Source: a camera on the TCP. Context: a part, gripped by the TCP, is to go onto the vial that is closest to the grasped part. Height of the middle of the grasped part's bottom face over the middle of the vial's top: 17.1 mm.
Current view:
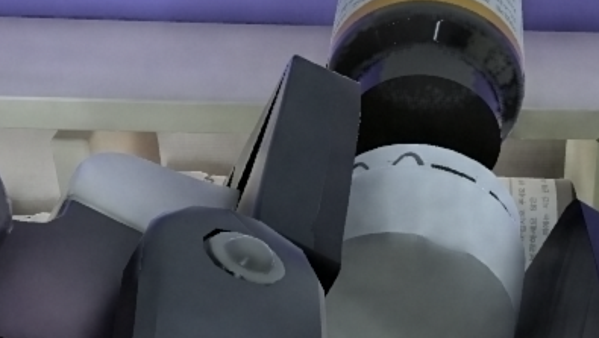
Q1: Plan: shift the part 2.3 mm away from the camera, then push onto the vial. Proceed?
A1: No. Tilt the part's back end 4° right, pivoting on its leading end. Then make that move, and guide it straight on.
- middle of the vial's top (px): [421, 141]
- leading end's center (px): [419, 223]
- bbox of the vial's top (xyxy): [341, 74, 501, 203]
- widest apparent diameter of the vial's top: 161 px
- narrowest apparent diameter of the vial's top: 128 px
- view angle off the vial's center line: 37°
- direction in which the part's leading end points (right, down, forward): [0.06, -0.57, 0.82]
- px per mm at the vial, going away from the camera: 7.1
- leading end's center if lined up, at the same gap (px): [414, 240]
